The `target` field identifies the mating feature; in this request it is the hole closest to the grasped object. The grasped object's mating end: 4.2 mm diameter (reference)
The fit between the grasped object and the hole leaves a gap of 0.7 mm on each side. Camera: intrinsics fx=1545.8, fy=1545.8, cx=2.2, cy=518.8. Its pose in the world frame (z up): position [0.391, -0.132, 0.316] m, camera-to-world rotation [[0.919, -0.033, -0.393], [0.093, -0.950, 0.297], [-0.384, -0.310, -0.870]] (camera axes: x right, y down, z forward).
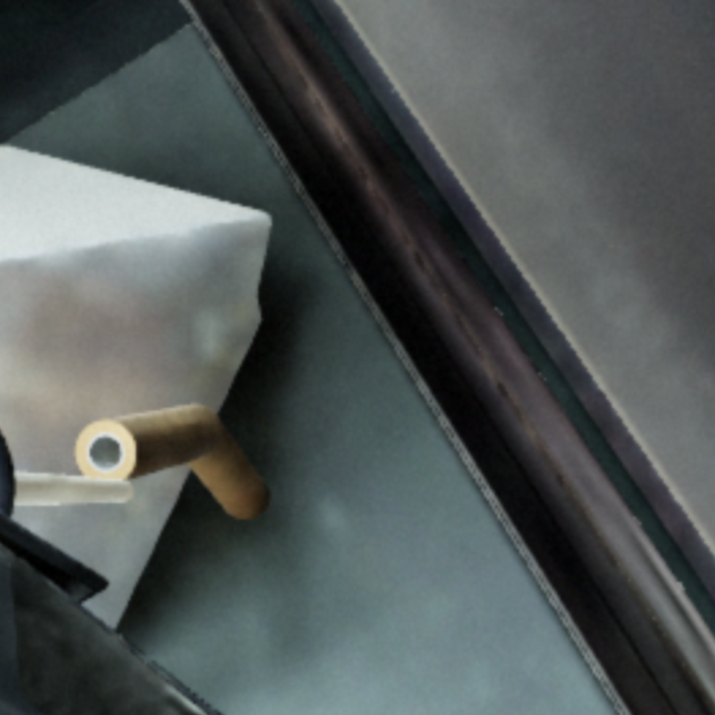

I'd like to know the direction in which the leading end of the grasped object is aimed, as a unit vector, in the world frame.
[-0.02, 0.32, -0.95]
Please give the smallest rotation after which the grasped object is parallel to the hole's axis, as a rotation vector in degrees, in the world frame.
[6, -1, 0]
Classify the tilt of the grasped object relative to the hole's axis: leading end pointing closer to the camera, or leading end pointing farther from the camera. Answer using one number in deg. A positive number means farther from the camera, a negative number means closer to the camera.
2
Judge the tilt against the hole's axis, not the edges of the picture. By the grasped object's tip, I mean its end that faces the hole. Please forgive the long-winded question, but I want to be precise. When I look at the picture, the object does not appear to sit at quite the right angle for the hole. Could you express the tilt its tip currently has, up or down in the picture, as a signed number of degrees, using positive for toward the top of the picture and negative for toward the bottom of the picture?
-6°
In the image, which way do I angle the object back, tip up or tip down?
Tip up
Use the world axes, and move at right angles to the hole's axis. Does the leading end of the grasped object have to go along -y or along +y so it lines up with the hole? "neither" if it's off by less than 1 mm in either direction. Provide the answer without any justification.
+y
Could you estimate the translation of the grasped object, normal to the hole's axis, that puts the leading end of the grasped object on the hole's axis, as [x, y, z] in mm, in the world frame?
[-3.8, 5.7, 2.6]
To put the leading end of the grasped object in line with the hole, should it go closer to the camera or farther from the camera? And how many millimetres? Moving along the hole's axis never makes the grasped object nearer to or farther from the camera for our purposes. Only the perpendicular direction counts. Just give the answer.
Farther, 2.4 mm
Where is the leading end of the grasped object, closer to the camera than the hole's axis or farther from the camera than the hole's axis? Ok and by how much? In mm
Closer, 2.4 mm
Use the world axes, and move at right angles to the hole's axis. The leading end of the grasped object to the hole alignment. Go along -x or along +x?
-x
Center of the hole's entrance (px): (105, 452)
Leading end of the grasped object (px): (124, 491)
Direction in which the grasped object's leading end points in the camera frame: [0.38, -0.01, 0.93]
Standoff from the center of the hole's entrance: 2.6 mm
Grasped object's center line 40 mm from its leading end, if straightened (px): (34, 519)
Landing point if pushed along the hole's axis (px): (129, 489)
